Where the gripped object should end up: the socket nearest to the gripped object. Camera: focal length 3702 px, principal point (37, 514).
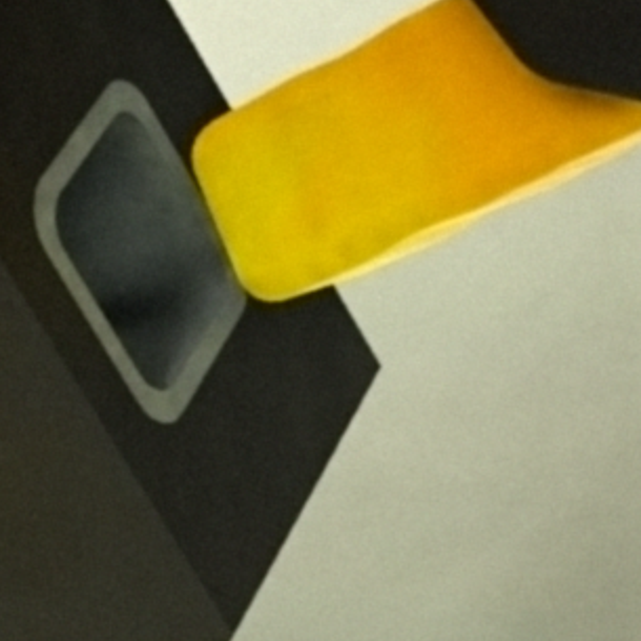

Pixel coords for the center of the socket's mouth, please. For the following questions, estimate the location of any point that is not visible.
(143, 250)

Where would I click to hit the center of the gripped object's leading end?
(254, 215)

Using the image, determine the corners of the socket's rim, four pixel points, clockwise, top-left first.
(127, 97), (237, 282), (159, 407), (42, 216)

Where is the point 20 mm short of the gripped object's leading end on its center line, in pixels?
(470, 104)

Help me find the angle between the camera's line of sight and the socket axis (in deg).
57°

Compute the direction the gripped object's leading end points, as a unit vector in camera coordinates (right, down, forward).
[-0.62, 0.28, 0.73]

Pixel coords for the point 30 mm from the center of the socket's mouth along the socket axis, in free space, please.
(528, 123)

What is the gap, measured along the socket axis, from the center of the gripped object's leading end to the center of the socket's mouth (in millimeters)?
9 mm

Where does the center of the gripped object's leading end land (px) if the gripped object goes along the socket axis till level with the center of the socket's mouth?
(139, 253)

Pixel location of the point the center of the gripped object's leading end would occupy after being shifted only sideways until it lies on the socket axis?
(258, 212)

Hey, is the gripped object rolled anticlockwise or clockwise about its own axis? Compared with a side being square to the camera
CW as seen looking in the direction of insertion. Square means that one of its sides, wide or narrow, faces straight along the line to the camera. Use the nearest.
Clockwise

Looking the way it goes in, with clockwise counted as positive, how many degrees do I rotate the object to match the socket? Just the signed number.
-25

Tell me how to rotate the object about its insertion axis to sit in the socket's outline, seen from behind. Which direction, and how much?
Counterclockwise, 25 degrees

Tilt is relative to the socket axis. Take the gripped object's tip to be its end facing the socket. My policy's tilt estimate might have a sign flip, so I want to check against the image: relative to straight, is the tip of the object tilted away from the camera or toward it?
The tip is tilted away from the camera.

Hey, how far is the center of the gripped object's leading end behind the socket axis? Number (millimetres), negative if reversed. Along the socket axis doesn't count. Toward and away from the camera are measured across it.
-1
